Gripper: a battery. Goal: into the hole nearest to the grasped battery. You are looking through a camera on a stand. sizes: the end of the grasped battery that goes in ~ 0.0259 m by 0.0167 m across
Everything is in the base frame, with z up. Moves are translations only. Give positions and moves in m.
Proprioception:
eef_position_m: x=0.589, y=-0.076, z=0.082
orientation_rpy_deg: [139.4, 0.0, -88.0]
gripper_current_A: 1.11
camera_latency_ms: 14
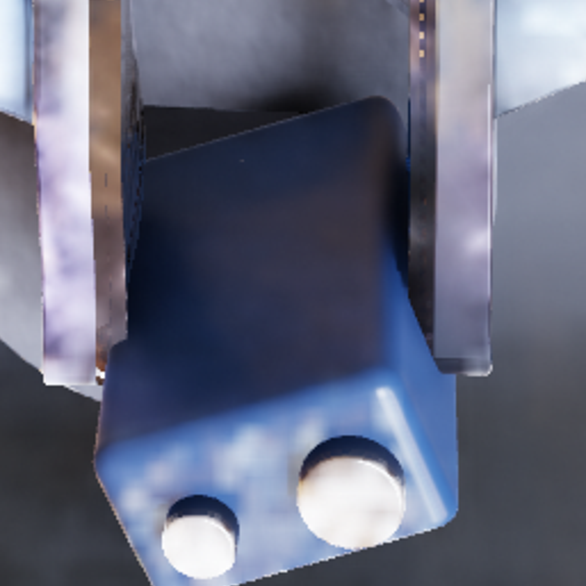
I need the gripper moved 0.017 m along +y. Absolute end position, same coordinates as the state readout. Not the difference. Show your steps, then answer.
Now at x=0.589, y=-0.076, z=0.082
Move by x=0.000, y=0.017, z=0.000
x: 0.589 + 0.000 = 0.589
y: -0.076 + 0.017 = -0.059
z: 0.082 + 0.000 = 0.082
=> x=0.589, y=-0.059, z=0.082
